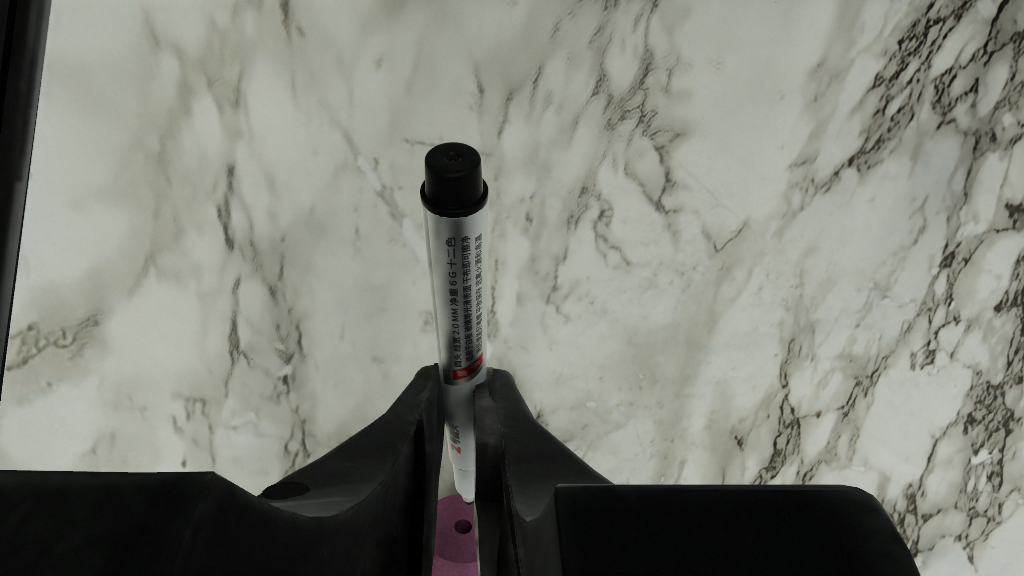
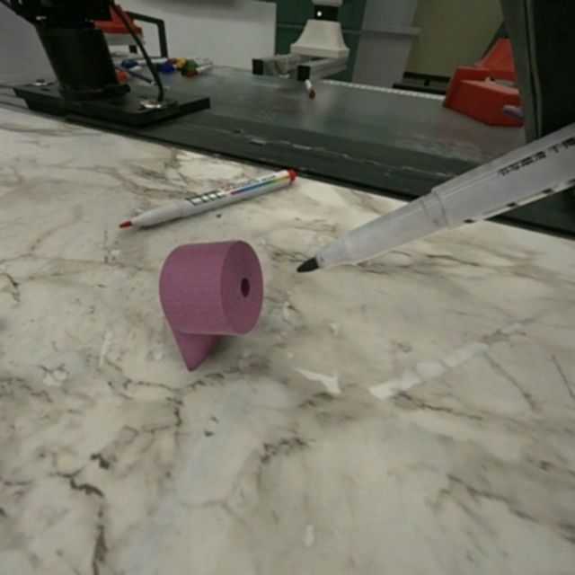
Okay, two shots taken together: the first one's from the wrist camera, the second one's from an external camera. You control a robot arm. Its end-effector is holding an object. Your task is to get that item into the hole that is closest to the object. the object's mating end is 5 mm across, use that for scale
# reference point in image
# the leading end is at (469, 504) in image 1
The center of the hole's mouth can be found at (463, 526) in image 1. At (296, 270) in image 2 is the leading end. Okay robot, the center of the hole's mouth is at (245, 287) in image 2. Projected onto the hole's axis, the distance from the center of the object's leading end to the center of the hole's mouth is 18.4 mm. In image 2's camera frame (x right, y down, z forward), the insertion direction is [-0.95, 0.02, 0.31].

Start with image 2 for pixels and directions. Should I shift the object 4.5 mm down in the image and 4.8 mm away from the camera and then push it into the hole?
Not yet. Swing the object's tail end 18.8 degrees down in the image and 9.0 degrees away from the camera, pivoting on its leading end. Then make that move, and push it straight in.
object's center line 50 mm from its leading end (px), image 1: (465, 429)
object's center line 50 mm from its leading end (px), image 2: (515, 179)
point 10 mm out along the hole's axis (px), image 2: (274, 287)
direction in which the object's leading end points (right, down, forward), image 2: [-0.84, 0.33, 0.44]
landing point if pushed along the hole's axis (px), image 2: (237, 273)
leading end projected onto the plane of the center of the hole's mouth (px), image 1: (464, 542)
